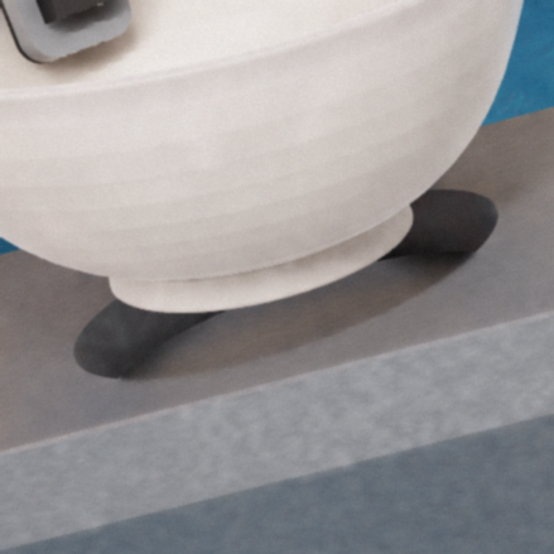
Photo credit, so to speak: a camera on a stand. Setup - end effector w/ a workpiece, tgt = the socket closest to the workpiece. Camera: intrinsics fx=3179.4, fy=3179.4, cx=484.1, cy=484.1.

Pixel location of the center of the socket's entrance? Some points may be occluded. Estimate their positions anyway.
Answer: (286,280)
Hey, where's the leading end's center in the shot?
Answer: (262,250)
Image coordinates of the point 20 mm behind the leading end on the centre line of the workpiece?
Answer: (238,147)
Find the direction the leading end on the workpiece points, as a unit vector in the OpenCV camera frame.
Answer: [0.19, 0.89, 0.40]
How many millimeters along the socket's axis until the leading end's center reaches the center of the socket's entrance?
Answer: 4.9 mm
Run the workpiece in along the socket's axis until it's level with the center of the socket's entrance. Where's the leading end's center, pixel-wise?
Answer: (271,275)
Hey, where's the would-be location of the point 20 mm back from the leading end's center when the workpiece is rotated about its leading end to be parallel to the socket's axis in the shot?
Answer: (227,148)
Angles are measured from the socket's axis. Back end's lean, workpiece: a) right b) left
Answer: a
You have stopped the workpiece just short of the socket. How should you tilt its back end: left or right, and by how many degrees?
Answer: Left, 5°
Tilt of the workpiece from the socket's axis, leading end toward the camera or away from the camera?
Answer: away
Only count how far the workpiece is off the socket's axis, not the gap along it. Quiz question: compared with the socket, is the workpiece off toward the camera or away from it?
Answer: Away from it
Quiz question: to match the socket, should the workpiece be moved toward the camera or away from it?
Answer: Toward it
